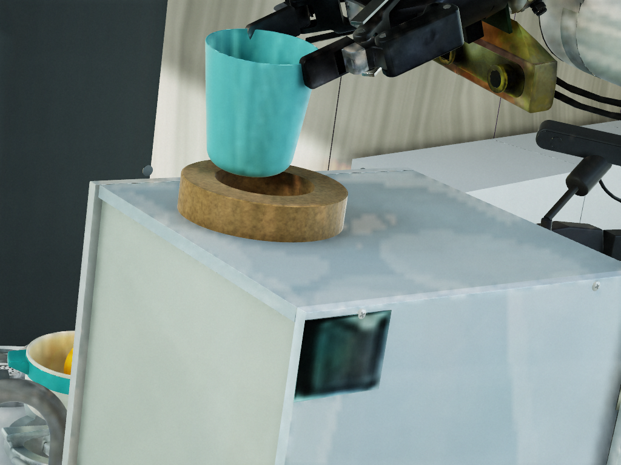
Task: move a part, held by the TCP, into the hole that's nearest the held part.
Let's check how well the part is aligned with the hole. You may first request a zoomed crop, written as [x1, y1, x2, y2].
[130, 50, 350, 270]
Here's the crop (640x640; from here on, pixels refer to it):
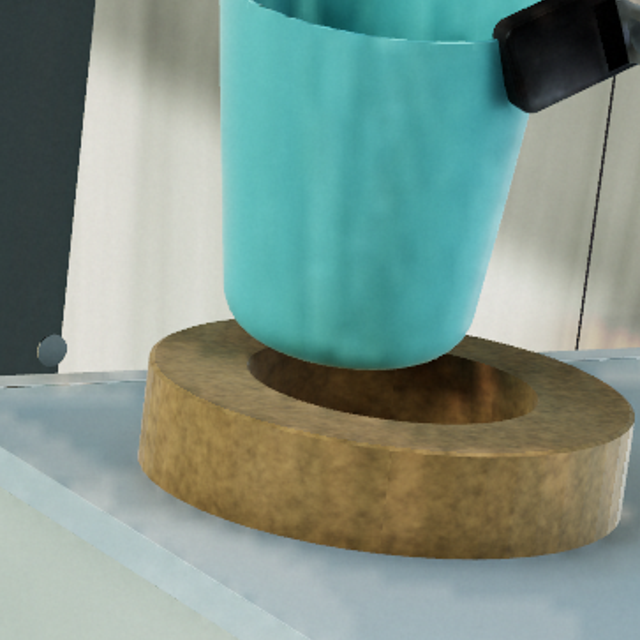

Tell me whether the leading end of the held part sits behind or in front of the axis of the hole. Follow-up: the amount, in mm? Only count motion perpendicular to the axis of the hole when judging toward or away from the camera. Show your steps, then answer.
Leading end at [344, 335], hole at [393, 381]
Gap along the axis ≈ 4.0 mm
Pushed straight in, it lands at [342, 351]
Its miss has a component of 22.7 px away from the viewer
Scale that way ≈ 1.1 px/mm
Offset = 22.7 / 1.1 = 20.6 mm
Answer: Behind, 20.6 mm

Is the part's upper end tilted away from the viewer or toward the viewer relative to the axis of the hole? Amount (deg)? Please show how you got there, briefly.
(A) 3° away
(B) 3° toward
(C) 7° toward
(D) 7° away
Leading end at [344, 335]
50 mm back along its center line: [370, 132]
If it were straight, that would be at [370, 125]
The difference has a component of 5.4 px toward the viewer
At about 0.87 px/mm, that's 5.4 / 0.87 = 6.2 mm
Its upper end leans asin(6.2 / 50) = 7° that way, so its leading end points away from the viewer
Answer: C
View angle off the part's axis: 69°
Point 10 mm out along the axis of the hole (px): [398, 339]
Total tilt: 7°
